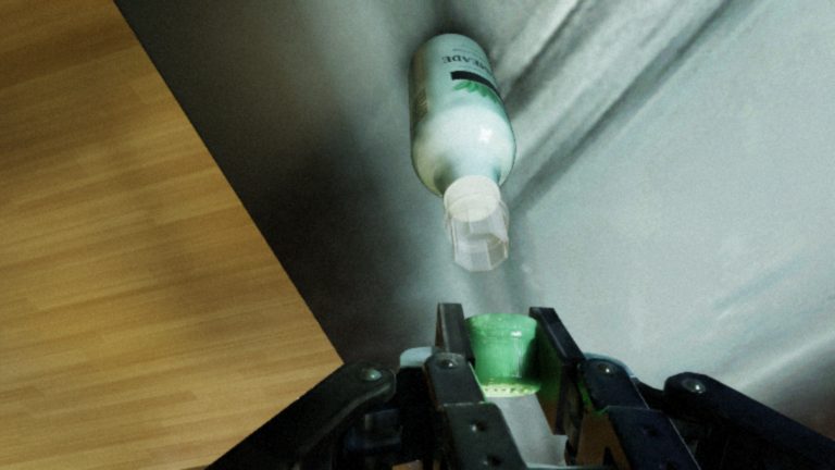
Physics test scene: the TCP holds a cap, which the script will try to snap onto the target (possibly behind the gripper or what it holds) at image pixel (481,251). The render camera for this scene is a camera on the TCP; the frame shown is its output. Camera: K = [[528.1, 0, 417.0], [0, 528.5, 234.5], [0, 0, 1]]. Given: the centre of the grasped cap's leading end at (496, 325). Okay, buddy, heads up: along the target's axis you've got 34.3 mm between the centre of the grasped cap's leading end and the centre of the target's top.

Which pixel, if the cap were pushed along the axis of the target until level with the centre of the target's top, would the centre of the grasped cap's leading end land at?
(482, 251)

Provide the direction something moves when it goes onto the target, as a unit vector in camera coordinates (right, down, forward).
[-0.03, -0.64, 0.77]

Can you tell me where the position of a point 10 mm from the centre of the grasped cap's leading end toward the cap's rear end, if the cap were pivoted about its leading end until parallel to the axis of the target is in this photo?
(501, 351)

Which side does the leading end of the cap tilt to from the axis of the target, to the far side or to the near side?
Near side

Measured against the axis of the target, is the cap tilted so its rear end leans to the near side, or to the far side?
Far side

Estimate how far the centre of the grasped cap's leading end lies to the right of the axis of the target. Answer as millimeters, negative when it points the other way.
0.5

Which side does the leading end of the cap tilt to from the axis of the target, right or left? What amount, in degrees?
7° right

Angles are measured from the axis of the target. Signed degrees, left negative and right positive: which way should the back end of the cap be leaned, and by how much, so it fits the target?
+7°

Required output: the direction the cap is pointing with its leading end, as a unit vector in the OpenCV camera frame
[0.01, -0.90, 0.44]
